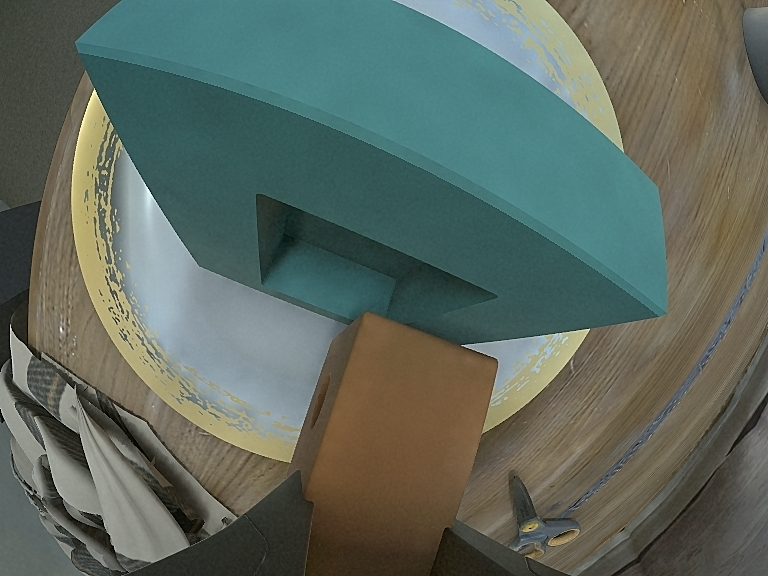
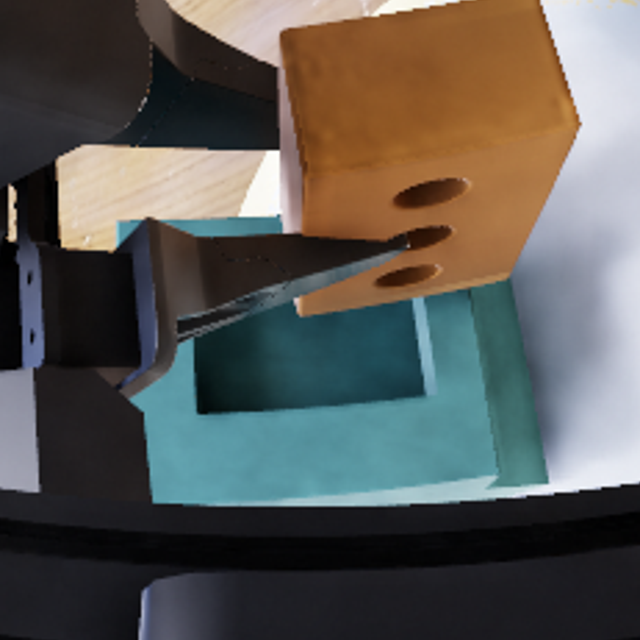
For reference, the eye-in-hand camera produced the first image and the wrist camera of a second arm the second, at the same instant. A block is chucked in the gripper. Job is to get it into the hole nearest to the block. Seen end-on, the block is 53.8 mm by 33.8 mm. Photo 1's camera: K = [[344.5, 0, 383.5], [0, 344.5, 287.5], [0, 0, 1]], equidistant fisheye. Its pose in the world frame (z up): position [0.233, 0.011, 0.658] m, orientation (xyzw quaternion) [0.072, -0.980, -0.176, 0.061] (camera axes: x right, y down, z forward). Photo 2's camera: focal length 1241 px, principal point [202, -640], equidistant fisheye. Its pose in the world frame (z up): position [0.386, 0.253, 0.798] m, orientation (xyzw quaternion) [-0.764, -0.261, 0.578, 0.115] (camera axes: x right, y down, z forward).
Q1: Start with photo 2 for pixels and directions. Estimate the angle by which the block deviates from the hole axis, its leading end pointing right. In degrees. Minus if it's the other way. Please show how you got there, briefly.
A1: Leading end at [392, 243]
50 mm back along its center line: [408, 173]
If it were straight, that would be at [417, 168]
The difference has a component of 7.5 px left
At about 4.42 px/mm, that's 7.5 / 4.42 = 1.7 mm
Its rear end leans asin(1.7 / 50) = 2° that way, so its leading end points right
So: 2

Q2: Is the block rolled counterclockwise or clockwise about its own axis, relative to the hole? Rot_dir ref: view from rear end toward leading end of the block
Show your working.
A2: Across its leading end, its midline runs from [288, 259] to [494, 223]
Matched to the hole, that would run from [287, 253] to [495, 229]
So it's rolled about 4° counterclockwise
So: counterclockwise

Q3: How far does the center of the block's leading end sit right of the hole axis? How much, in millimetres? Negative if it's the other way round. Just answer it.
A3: 12.5

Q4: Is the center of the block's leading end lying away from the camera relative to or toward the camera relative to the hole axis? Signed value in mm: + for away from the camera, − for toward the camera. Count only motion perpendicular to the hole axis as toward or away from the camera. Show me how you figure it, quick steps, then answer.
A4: Photo 2: leading end at [392, 243], hole at [311, 339]
Photo 1: leading end at [399, 347], hole at [342, 289]
Let g be the gap along the axis, d the offset away from photo 2's camera, and s the offset to the right in photo 2
s ≈ 12.5 mm
In photo 2 it looks 29.6 mm out along the axis: 0.29 g + 0.96 d - 0.06 s = 29.6
In photo 1 it looks 10.5 mm out along the axis: 0.97 g + 0.12 d + 0.23 s = 10.5
Solving: g = 4.1 mm, d = 30.4 mm
So: 30.4

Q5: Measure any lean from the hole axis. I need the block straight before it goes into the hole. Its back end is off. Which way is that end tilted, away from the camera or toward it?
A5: Toward the camera.

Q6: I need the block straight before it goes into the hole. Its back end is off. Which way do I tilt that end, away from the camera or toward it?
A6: Away from the camera.
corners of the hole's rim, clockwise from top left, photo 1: [255, 191], [500, 296], [380, 330], [261, 284]
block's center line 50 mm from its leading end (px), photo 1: [347, 512]
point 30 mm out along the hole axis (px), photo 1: [296, 425]
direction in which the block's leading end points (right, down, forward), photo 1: [0.29, -0.89, 0.34]
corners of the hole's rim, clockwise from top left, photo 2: [190, 279], [418, 262], [437, 394], [196, 414]
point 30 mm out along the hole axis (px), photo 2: [320, 305]
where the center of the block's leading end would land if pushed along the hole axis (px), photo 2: [390, 248]
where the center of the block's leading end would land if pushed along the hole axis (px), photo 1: [403, 334]
